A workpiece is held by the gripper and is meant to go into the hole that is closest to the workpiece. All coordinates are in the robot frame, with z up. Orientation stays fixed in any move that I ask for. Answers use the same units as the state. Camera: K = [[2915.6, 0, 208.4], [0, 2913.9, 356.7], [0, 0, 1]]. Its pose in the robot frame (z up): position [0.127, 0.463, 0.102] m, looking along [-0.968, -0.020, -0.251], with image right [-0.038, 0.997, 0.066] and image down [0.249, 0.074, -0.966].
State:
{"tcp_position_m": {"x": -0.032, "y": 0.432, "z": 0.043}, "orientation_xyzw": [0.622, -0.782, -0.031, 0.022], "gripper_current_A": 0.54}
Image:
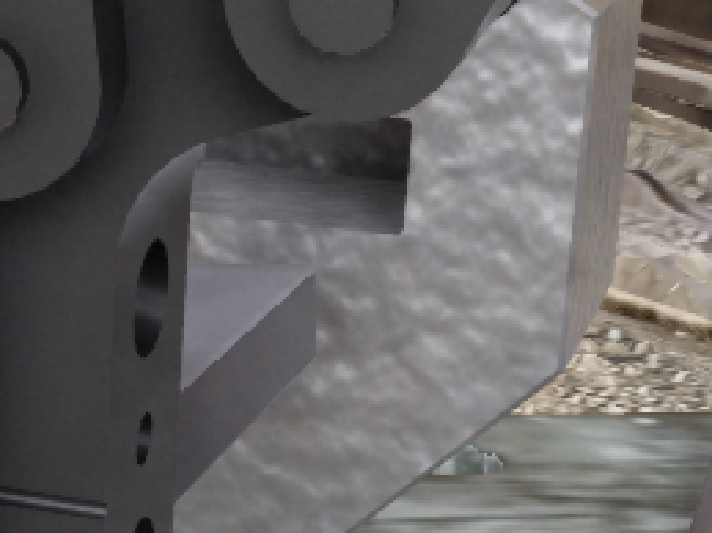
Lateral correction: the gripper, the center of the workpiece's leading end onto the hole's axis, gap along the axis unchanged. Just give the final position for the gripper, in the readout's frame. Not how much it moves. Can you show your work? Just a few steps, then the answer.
Now at {"x": -0.032, "y": 0.432, "z": 0.043}
Move by {"x": 0.000, "y": 0.002, "z": 0.010}
x: -0.032 + 0.000 = -0.032
y: 0.432 + 0.002 = 0.434
z: 0.043 + 0.010 = 0.053
Answer: {"x": -0.032, "y": 0.434, "z": 0.053}
